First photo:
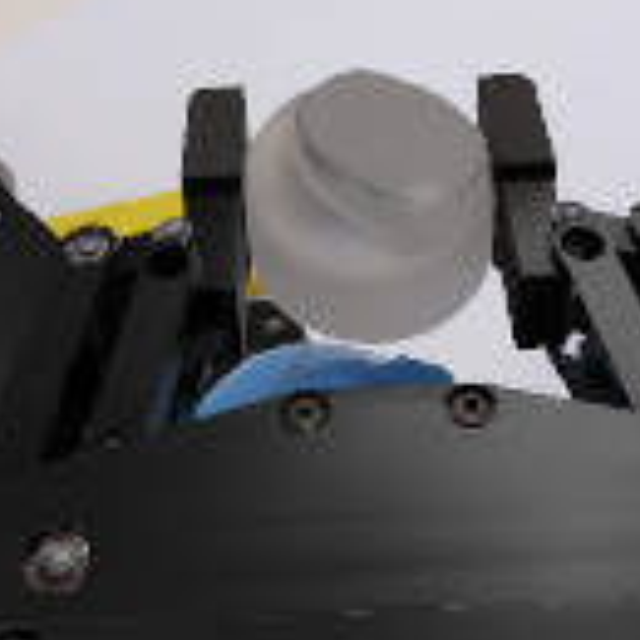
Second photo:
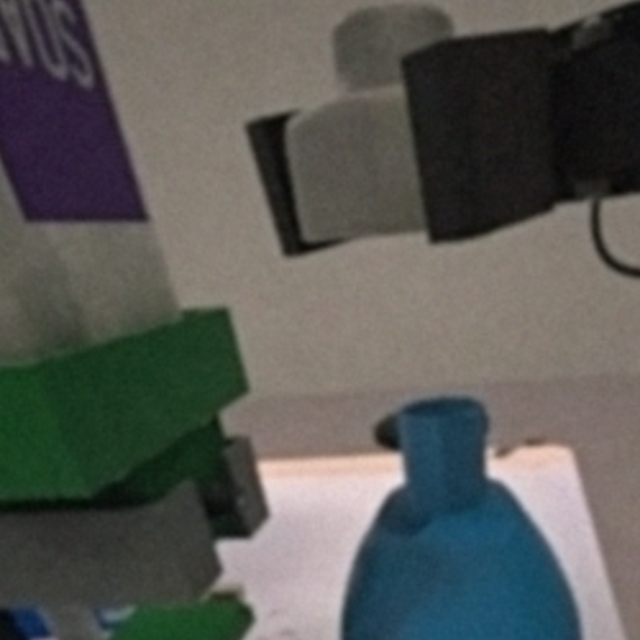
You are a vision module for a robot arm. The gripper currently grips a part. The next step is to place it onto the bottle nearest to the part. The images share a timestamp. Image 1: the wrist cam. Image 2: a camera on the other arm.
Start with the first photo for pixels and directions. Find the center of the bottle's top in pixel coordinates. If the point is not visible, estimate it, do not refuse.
[409, 412]

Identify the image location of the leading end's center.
[370, 234]

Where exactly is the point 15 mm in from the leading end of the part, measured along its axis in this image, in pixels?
[367, 160]

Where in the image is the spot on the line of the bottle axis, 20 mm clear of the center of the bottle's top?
[407, 329]

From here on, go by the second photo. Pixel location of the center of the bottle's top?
[440, 407]

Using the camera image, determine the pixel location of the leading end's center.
[407, 232]

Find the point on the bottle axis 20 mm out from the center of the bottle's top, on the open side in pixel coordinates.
[431, 294]

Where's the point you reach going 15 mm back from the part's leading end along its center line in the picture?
[397, 107]

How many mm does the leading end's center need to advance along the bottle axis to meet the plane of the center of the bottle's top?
29.6 mm

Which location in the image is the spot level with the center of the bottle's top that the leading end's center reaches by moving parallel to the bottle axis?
[425, 420]

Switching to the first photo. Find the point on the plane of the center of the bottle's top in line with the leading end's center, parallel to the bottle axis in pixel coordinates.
[375, 361]

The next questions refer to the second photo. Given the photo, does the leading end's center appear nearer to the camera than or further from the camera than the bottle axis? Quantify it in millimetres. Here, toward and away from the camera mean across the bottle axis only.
8.7 mm nearer

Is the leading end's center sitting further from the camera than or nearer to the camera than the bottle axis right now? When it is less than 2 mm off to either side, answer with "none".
Nearer

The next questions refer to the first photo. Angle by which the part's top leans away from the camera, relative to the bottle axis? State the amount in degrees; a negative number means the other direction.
-1
